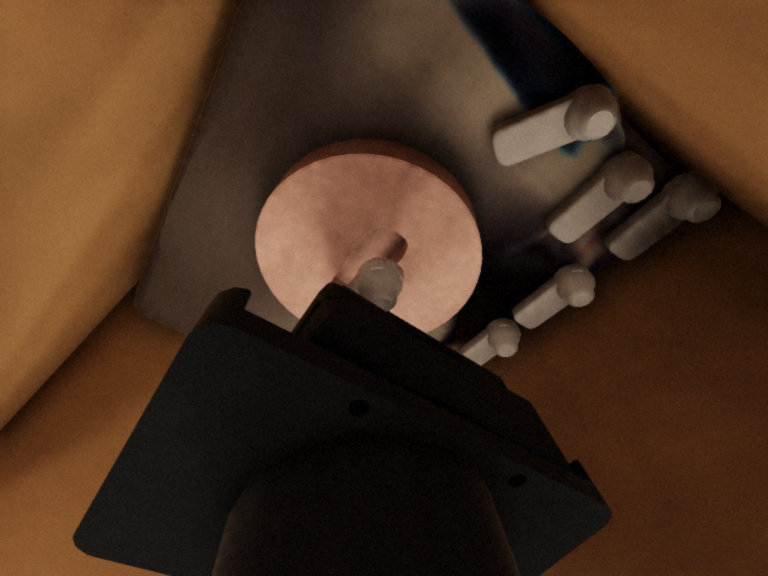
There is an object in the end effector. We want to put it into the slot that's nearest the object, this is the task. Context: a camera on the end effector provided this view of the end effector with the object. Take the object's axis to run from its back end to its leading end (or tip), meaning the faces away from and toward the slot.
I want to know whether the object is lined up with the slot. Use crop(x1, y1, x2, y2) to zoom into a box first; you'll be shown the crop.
crop(310, 200, 470, 360)
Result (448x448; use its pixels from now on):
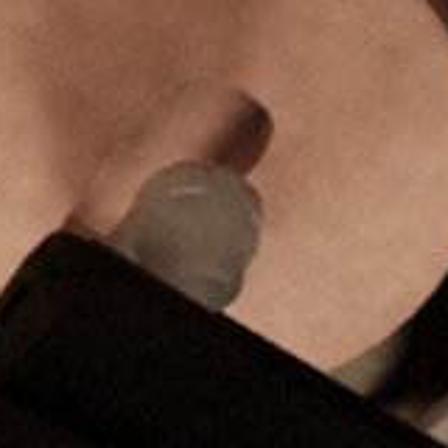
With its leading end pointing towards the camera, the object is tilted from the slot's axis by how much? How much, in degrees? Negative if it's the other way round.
+6
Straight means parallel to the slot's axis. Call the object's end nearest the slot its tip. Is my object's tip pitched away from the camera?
No.
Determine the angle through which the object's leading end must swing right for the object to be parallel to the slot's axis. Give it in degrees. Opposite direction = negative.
+7
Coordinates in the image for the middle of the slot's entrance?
[160, 185]
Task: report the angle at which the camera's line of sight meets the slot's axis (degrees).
36
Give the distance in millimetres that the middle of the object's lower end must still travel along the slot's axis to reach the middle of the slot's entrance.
19.2 mm
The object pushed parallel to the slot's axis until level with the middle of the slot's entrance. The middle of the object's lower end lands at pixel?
[159, 185]
